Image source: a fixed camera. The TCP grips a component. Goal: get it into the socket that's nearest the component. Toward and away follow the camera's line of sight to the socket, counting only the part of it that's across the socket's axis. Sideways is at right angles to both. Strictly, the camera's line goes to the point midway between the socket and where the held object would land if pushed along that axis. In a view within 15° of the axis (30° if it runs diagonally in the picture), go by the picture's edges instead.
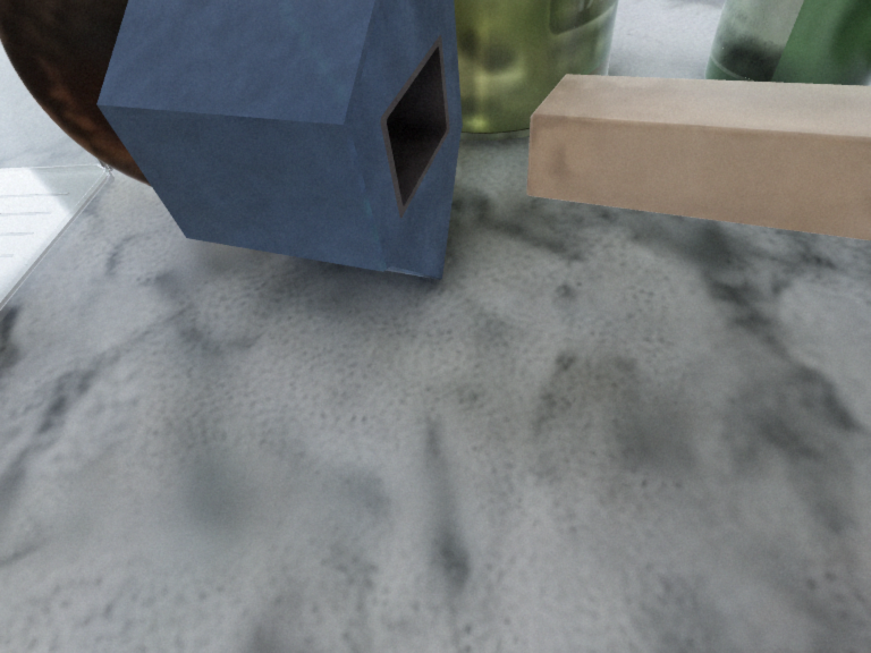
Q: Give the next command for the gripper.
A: Swing the component's tail end 5° away from the camera, pivoting on its leading end. Roll it 11° counterclockwise, as seen from its tail end. Shift the component 6 mm toward the camera. Then slide it straight in.
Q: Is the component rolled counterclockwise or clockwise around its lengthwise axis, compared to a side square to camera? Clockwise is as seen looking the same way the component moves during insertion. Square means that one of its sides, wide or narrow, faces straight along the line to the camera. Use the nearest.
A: Counterclockwise
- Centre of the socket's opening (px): x=421, y=125
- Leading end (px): x=545, y=132
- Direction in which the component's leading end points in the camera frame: [-0.91, -0.22, 0.36]
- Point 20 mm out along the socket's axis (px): x=523, y=133
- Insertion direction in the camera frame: [-0.94, -0.19, 0.27]
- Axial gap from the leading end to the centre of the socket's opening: 23 mm
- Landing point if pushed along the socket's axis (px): x=430, y=123
